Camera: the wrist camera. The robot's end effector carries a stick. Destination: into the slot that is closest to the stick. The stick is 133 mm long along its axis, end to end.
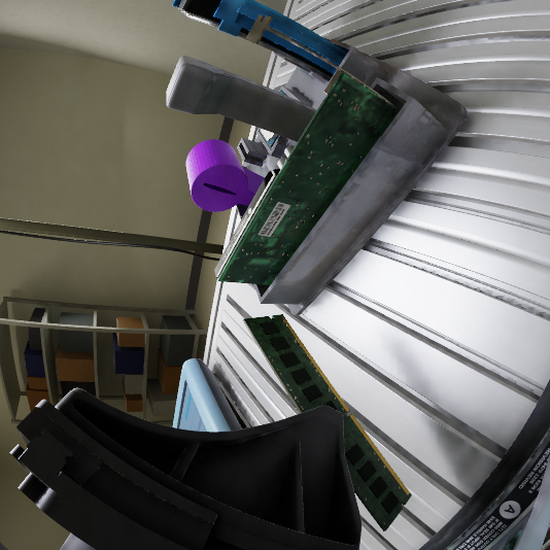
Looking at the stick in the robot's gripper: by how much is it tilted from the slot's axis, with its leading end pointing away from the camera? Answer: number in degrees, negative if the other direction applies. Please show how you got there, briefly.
If it were straight, the stick would be seen about 63° from end-on
It's seen about 65° from end-on
Its rear end leans 65 - 63 = 2° further from the camera, so its leading end points nearer to the camera
Answer: -2

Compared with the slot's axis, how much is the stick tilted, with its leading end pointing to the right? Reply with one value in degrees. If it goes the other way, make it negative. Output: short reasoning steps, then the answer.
Leading end at x=263, y=317
50 mm back along its center line: x=310, y=388
If it were straight, that would be at x=292, y=397
The difference has a component of 20.1 px to the right
At about 1.94 px/mm, that's 20.1 / 1.94 = 10.4 mm
Its rear end leans asin(10.4 / 50) = 12° that way, so its leading end points to the left
Answer: -12
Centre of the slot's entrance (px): x=220, y=189
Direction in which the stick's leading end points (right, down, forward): [-0.50, -0.68, 0.54]
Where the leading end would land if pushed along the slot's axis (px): x=221, y=189
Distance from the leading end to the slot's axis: 0.9 mm
